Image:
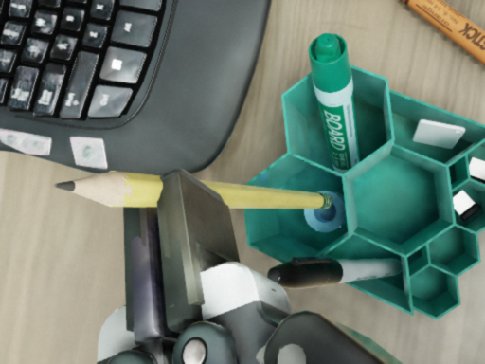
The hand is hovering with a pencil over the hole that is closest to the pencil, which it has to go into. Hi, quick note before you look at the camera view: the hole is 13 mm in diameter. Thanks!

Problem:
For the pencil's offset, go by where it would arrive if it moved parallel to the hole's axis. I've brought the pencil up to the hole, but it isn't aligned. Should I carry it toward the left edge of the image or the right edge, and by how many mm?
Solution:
The left edge, 5.1 mm
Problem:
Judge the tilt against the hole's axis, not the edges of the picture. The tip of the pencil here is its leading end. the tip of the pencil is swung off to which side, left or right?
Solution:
right
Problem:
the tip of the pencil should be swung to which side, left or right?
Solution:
left
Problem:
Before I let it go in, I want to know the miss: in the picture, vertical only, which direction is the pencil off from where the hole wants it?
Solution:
Up
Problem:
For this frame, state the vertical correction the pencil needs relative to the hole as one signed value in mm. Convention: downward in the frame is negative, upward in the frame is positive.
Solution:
-6.1 mm
